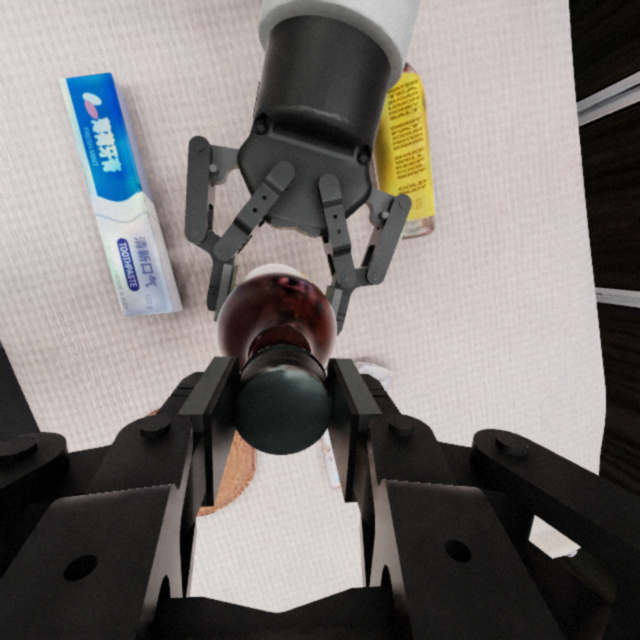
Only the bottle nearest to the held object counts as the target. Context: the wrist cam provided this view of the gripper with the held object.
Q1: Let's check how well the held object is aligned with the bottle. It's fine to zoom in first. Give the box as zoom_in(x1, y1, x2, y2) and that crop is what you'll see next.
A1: zoom_in(210, 310, 350, 450)
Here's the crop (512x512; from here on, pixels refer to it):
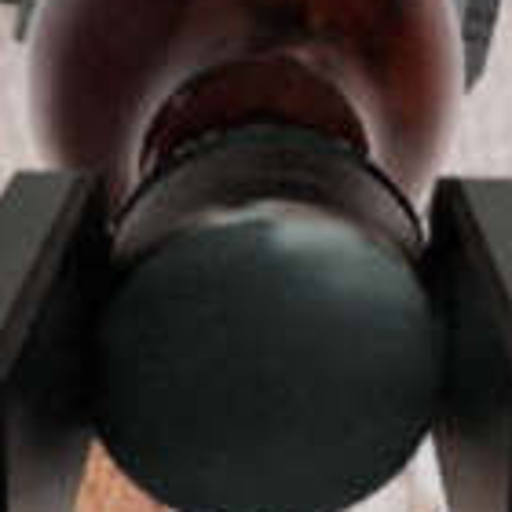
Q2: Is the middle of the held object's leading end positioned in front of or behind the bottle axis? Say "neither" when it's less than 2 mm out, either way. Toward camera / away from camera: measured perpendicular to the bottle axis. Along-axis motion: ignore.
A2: Behind
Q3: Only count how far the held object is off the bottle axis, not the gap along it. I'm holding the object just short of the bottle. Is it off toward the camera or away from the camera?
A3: It's off away from the camera.
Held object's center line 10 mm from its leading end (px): [267, 332]
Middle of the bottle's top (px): [259, 209]
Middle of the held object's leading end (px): [267, 277]
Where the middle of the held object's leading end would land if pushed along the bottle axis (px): [265, 243]
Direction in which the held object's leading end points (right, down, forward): [-0.10, -0.28, 0.96]
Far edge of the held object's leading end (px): [276, 418]
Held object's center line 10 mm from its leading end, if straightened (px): [270, 321]
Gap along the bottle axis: 0.91 cm
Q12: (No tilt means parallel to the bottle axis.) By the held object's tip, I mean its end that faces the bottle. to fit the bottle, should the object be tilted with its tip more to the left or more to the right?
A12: left
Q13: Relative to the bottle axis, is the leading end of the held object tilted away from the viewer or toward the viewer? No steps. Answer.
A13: Toward
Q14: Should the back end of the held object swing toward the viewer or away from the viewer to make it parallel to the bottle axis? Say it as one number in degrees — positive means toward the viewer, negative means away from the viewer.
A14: +6
